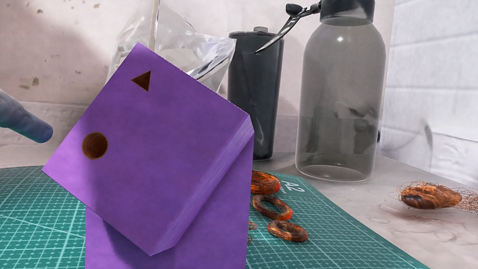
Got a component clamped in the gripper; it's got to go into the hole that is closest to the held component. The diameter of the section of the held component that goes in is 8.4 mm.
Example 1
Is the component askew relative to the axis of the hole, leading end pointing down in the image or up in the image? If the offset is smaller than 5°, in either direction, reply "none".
Down
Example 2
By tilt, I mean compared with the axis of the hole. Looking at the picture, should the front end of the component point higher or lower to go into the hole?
higher
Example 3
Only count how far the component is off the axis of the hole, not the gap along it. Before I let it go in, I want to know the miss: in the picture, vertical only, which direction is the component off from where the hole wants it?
Down
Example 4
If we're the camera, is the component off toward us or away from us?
away from us
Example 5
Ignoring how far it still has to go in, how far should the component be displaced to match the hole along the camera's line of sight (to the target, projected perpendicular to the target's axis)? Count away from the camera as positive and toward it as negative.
-4 mm
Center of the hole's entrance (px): (94, 145)
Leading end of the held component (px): (44, 134)
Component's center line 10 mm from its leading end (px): (24, 122)
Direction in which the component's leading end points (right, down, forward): [0.06, 0.32, 0.95]
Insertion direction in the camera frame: [0.10, 0.18, 0.98]
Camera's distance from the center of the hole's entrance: 14.6 cm
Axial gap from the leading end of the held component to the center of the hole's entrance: 24 mm
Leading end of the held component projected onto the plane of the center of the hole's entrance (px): (84, 146)
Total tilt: 8.0°
